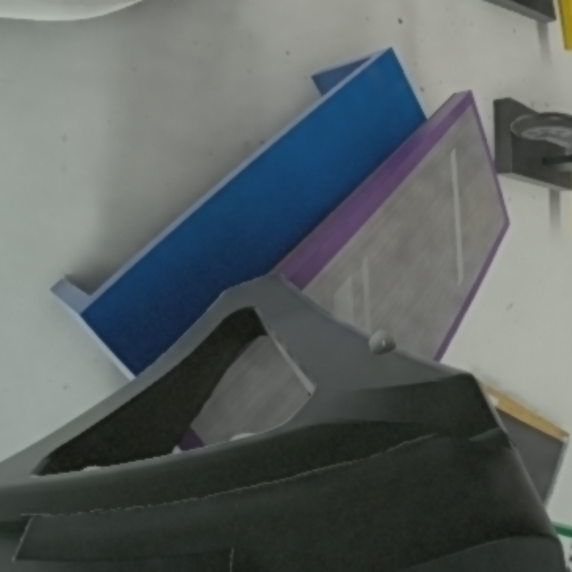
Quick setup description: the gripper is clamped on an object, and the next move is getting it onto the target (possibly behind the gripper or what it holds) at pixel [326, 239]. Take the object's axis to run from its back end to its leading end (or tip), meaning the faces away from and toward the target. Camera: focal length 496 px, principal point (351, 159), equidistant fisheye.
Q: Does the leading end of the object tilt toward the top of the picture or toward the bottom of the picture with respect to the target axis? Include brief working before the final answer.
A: Leading end at (391, 281)
10 mm back along its center line: (417, 282)
If it were straight, that would be at (414, 283)
The difference has a component of 1.8 px toward the top of the picture
At about 3.09 px/mm, that's 1.8 / 3.09 = 0.6 mm
Its back end leans asin(0.6 / 10) = 3° that way, so its leading end points toward the bottom of the picture
=> Down
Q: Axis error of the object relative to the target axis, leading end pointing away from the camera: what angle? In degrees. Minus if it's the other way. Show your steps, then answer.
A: If it were straight, the object would be seen about 49° from end-on
It's seen about 57° from end-on
Its back end leans 57 - 49 = 8° further from the camera, so its leading end points nearer to the camera
=> -8
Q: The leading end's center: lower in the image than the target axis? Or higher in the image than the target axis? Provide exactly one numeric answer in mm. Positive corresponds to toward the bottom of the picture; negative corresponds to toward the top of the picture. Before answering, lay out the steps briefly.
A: Leading end at (391, 281), target at (326, 239)
Gap along the axis ≈ 15.4 mm
Pushed straight on, it lands at (358, 278)
Its miss has a component of 36.3 px toward the bottom of the picture
Scale that way ≈ 2.89 px/mm
Offset = 36.3 / 2.89 = 12.6 mm
=> 12.6
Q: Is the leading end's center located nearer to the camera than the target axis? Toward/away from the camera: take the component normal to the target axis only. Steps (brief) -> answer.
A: Leading end at (391, 281), target at (326, 239)
Gap along the axis ≈ 15.4 mm
Pushed straight on, it lands at (358, 278)
Its miss has a component of 35.2 px further from the camera
Scale that way ≈ 2.12 px/mm
Offset = 35.2 / 2.12 = 16.6 mm
=> No
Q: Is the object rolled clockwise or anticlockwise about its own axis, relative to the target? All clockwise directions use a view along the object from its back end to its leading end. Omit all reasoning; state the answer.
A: Clockwise
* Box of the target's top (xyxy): [77, 45, 461, 478]
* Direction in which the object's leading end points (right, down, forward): [-0.79, 0.12, 0.60]
